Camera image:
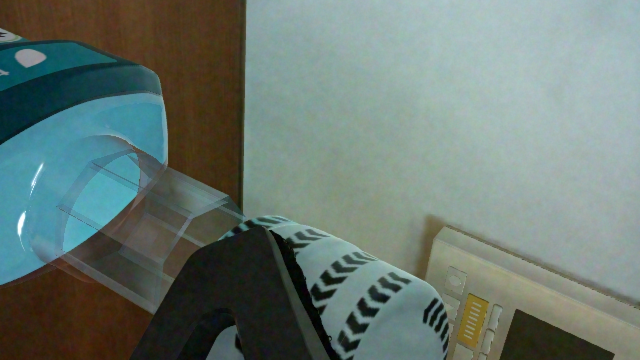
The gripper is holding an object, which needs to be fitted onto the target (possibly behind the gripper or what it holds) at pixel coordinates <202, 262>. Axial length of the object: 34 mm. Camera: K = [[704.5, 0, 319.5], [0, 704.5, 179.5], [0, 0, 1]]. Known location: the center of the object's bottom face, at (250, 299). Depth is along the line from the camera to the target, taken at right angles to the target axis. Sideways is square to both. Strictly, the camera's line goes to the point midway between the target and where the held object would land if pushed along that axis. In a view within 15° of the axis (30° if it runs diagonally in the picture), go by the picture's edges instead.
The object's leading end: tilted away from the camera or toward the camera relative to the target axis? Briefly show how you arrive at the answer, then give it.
If it were straight, the object would be seen about 65° from end-on
It's seen about 46° from end-on
Its back end leans 65 - 46 = 19° toward the camera, so its leading end points away from the camera
Answer: Away
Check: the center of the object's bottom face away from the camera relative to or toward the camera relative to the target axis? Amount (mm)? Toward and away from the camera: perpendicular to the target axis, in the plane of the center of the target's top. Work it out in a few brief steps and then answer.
Leading end at (250, 299), target at (202, 262)
Gap along the axis ≈ 10.5 mm
Pushed straight on, it lands at (206, 275)
Its miss has a component of 9.3 px away from the camera
Scale that way ≈ 2.66 px/mm
Offset = 9.3 / 2.66 = 3.5 mm
Answer: 3.5 mm away
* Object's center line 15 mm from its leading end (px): (306, 331)
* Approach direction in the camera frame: [-0.83, -0.36, 0.41]
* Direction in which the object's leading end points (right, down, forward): [-0.69, -0.24, 0.68]
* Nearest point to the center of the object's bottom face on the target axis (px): (247, 287)
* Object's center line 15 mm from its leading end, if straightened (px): (318, 336)
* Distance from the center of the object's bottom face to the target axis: 3.9 mm
